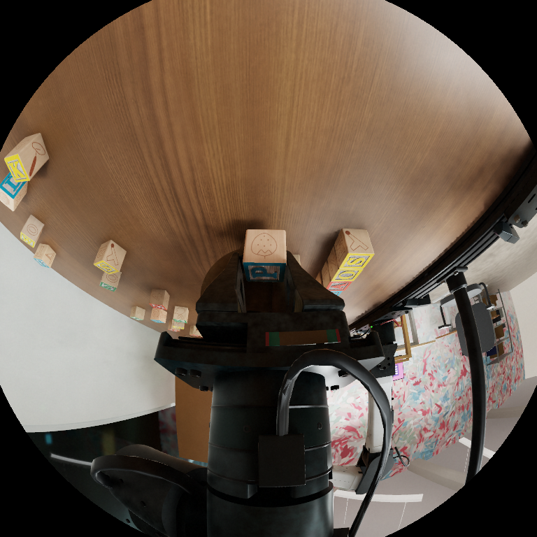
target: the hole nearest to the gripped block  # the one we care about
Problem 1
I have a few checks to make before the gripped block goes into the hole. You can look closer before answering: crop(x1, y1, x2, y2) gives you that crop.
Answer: crop(190, 220, 320, 350)
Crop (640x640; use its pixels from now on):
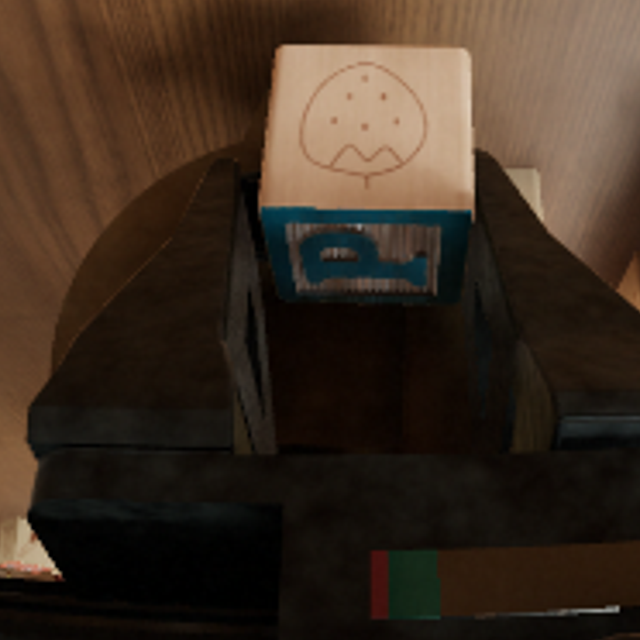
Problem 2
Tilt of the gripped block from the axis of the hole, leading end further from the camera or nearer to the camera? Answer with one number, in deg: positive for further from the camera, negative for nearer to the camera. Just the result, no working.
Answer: -1.1
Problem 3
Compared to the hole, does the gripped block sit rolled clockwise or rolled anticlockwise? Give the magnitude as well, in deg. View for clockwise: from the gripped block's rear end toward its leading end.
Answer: Clockwise, 0.4°
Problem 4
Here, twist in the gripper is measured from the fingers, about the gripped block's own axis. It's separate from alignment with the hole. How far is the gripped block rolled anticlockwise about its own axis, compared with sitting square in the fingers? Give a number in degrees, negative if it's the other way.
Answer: -1.6
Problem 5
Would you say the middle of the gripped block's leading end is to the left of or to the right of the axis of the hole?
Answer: Right
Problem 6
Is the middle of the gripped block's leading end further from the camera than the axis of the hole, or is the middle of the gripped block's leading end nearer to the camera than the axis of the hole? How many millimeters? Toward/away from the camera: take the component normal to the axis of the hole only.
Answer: Further, 18.0 mm
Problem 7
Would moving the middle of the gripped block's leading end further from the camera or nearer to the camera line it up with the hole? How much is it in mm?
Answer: Nearer, 18.0 mm
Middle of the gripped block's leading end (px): (372, 225)
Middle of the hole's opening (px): (304, 348)
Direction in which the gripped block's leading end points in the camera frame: [0.01, 0.50, 0.87]
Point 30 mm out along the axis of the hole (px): (287, 268)
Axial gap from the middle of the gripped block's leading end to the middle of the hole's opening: 7.5 mm
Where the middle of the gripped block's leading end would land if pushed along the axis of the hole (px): (373, 246)
